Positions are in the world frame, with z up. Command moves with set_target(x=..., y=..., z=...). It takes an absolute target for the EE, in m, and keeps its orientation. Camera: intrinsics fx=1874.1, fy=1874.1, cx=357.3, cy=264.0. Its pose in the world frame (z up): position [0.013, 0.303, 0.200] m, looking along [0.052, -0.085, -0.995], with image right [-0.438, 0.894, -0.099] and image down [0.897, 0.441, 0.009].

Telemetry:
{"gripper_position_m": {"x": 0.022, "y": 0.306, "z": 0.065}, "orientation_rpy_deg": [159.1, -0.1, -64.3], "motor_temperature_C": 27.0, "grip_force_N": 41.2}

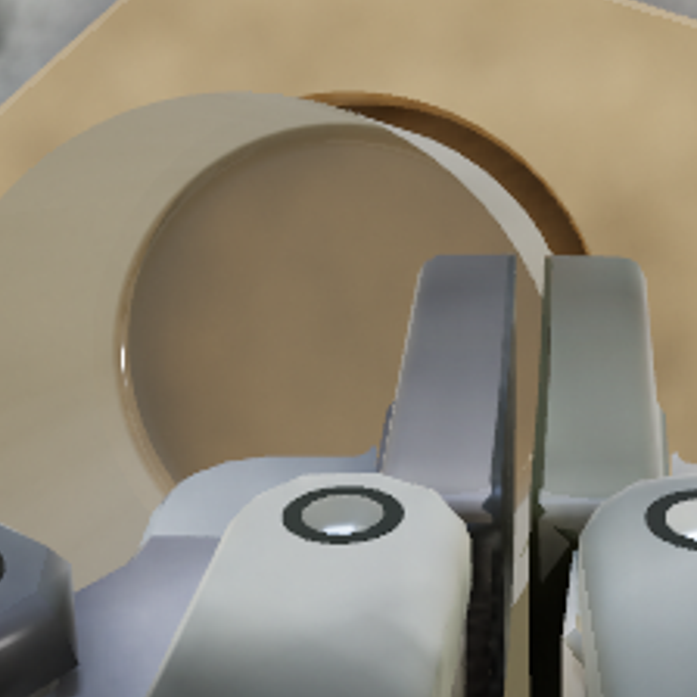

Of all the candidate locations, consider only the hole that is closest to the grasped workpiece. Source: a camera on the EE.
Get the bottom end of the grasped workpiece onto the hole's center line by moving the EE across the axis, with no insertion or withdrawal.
set_target(x=0.022, y=0.306, z=0.065)
